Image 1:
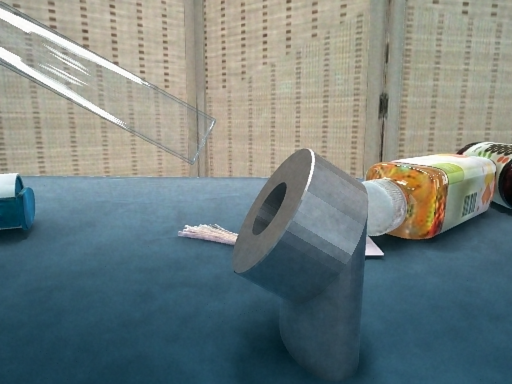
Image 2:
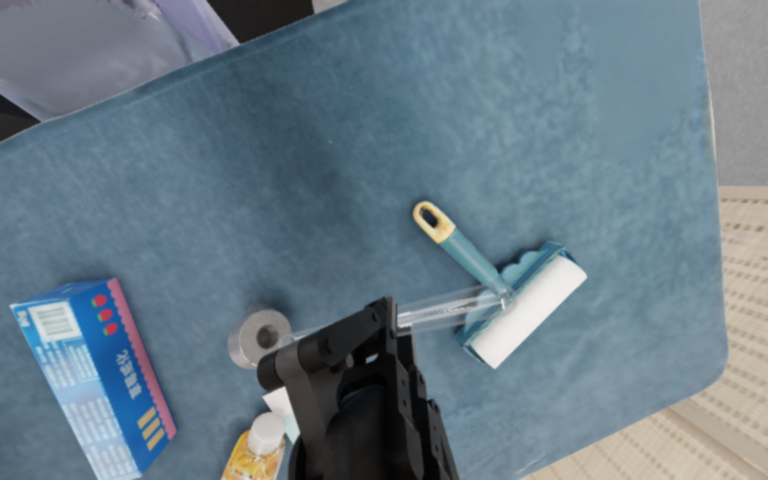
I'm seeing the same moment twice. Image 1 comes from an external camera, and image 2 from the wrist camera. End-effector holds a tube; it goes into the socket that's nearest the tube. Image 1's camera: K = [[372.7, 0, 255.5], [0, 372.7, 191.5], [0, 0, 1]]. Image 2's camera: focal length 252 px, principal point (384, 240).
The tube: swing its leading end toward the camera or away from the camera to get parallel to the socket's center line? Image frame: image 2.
Away
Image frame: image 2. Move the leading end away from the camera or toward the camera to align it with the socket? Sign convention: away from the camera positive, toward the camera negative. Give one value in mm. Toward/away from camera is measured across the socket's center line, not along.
1
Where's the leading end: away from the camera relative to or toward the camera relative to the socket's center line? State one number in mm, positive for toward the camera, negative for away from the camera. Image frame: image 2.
1
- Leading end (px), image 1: (204, 142)
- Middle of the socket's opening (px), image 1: (268, 208)
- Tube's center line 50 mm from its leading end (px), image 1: (83, 77)
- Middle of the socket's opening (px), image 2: (267, 336)
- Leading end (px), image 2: (288, 345)
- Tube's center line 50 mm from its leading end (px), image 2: (327, 337)
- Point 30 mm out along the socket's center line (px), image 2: (284, 331)
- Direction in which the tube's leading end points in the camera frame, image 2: [-0.82, 0.34, 0.46]
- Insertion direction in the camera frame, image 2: [-0.77, 0.37, 0.52]
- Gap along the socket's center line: 33 mm
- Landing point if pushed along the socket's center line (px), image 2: (269, 350)
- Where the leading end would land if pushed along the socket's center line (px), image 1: (274, 185)
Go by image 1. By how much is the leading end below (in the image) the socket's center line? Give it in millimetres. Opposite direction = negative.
-9
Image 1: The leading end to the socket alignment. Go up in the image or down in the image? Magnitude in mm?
Down, 9 mm
